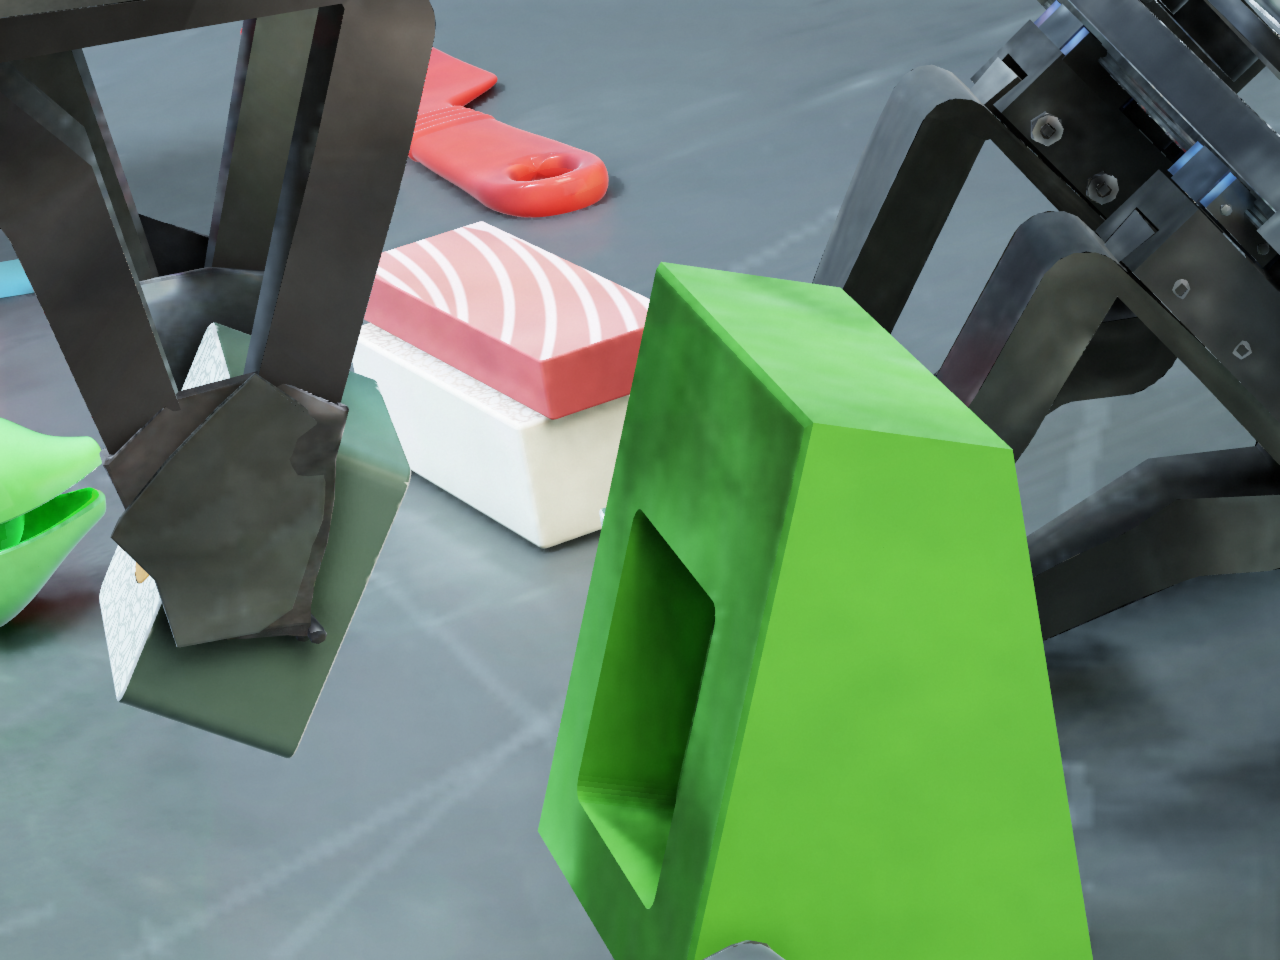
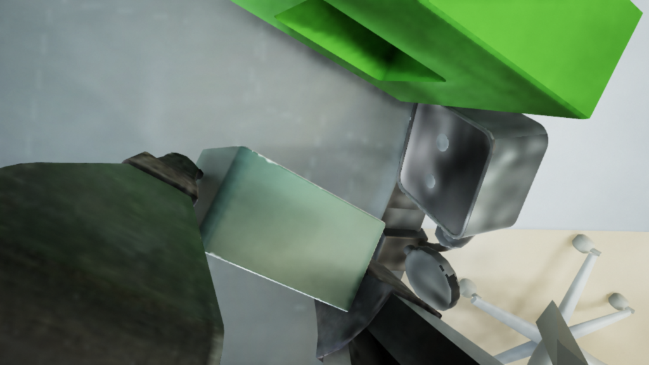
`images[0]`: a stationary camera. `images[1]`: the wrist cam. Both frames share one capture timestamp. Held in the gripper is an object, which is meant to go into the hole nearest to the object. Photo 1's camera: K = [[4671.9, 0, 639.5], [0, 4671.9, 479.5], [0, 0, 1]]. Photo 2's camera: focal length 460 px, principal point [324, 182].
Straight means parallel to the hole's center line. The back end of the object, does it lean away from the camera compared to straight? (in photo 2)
No

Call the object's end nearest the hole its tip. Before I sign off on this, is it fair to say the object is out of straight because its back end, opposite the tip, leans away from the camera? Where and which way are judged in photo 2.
No

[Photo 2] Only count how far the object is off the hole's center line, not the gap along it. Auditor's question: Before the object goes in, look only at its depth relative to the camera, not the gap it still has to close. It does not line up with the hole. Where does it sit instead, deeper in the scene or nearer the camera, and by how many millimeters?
Nearer the camera, 11.8 mm

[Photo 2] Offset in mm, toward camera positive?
11.8 mm

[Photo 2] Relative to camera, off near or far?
Near
